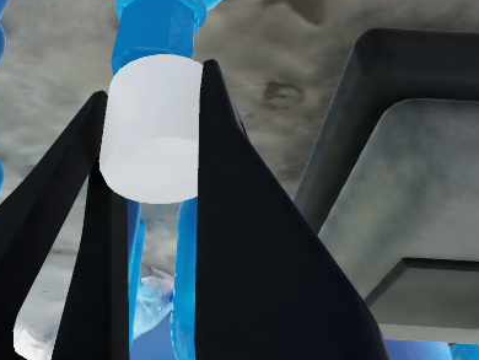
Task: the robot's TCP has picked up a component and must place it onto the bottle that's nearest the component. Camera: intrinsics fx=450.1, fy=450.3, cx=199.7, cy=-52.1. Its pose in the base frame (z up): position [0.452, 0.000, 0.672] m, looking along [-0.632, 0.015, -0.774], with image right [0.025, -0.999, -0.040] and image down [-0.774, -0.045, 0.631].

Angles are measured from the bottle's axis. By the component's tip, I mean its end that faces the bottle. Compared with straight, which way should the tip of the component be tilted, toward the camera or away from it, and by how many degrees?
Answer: Toward the camera, 7°
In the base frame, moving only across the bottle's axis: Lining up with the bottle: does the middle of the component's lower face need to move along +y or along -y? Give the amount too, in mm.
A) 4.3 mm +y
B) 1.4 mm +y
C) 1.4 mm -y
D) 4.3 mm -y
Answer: A
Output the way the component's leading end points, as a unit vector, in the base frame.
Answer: [-0.11, 0.09, -0.99]
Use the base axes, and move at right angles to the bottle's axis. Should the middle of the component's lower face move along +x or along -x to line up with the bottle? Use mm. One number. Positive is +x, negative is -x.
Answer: -0.4
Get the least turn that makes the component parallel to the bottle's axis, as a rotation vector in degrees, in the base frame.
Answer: [-5, -6, 0]
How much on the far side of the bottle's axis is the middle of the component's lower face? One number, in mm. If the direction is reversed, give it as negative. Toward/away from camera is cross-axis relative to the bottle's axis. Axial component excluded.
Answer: -0.9
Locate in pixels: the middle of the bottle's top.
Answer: (151,72)
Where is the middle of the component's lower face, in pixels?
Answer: (163,92)
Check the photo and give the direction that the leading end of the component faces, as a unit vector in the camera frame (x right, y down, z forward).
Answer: [-0.05, -0.54, 0.84]
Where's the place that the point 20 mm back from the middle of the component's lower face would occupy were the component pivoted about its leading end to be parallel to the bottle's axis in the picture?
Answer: (155,162)
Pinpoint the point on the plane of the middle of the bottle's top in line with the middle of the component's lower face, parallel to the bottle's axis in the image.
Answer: (166,72)
